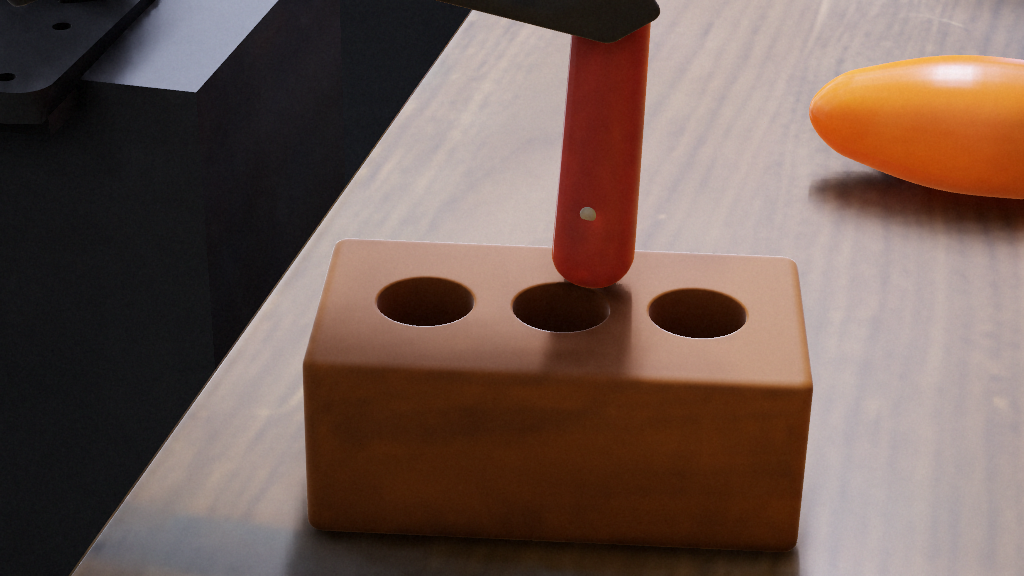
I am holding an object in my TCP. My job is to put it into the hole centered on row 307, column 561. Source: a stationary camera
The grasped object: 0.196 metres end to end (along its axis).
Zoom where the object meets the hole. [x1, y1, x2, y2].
[340, 0, 830, 490]
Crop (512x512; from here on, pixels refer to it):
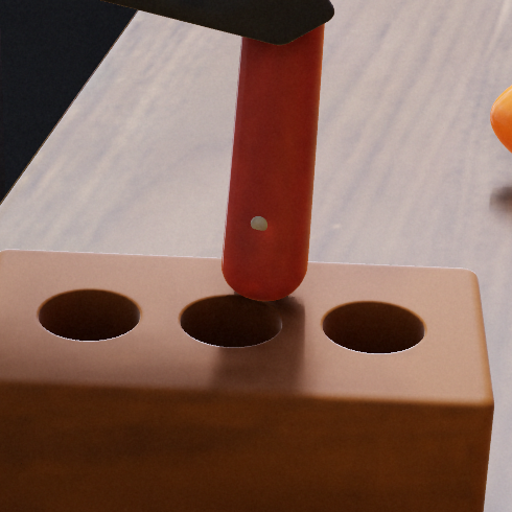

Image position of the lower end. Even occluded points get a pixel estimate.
(262, 291)

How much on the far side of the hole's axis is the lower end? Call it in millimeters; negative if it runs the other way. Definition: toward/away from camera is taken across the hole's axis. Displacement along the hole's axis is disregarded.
9

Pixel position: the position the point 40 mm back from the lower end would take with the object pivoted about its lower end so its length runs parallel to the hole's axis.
(268, 108)

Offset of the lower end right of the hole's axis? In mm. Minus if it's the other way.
6

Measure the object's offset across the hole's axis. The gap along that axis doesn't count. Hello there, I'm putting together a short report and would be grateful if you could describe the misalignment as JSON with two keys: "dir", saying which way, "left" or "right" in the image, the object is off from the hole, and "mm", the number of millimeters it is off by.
{"dir": "right", "mm": 6}

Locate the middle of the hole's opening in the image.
(231, 321)

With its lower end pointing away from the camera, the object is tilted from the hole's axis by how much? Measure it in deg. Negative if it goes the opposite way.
1

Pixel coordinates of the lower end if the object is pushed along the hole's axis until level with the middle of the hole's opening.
(262, 299)

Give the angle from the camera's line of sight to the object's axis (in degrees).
60°

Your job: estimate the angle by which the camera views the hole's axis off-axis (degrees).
60°

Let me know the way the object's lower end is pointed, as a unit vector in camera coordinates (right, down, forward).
[-0.03, 0.86, 0.51]

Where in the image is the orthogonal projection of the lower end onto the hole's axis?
(231, 313)

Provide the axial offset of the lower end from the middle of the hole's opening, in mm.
2 mm

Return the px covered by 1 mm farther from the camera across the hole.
2.5

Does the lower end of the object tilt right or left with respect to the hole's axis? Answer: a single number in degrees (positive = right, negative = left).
-1

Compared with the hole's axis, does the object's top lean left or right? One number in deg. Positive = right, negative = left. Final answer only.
1

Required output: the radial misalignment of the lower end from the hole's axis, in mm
11 mm
